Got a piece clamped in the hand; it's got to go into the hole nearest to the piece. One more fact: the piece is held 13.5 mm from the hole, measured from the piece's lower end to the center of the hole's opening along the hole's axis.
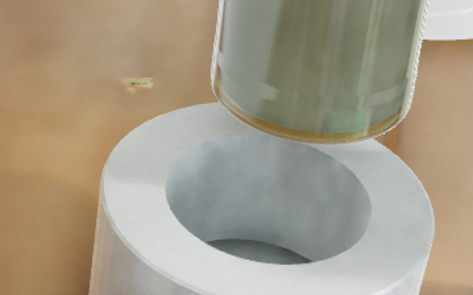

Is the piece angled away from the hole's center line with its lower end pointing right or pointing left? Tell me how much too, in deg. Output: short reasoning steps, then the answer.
Lower end at [310, 94]
20 mm back along its center line: [321, 12]
If it were straight, that would be at [325, 15]
The difference has a component of 4.3 px left
At about 4.78 px/mm, that's 4.3 / 4.78 = 0.9 mm
Its back end leans asin(0.9 / 20) = 3° that way, so its lower end points right
Answer: right, 3°
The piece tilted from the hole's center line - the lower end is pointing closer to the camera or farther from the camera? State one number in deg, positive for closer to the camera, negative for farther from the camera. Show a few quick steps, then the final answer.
If it were straight, the piece would be seen about 56° from end-on
It's seen about 59° from end-on
Its back end leans 59 - 56 = 3° farther from the camera, so its lower end points closer to the camera
Answer: +3
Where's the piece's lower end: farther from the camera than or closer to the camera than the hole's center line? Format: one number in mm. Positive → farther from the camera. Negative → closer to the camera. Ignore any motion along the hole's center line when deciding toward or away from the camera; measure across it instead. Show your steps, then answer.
Lower end at [310, 94], hole at [268, 197]
Gap along the axis ≈ 13.5 mm
Pushed straight in, it lands at [300, 144]
Its miss has a component of 57.5 px farther from the camera
Scale that way ≈ 2.72 px/mm
Offset = 57.5 / 2.72 = 21.1 mm
Answer: +21.1
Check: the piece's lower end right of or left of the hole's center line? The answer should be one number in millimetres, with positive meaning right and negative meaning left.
+4.7
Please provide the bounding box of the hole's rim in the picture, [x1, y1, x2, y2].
[165, 135, 371, 264]
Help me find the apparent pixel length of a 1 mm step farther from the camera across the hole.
2.8
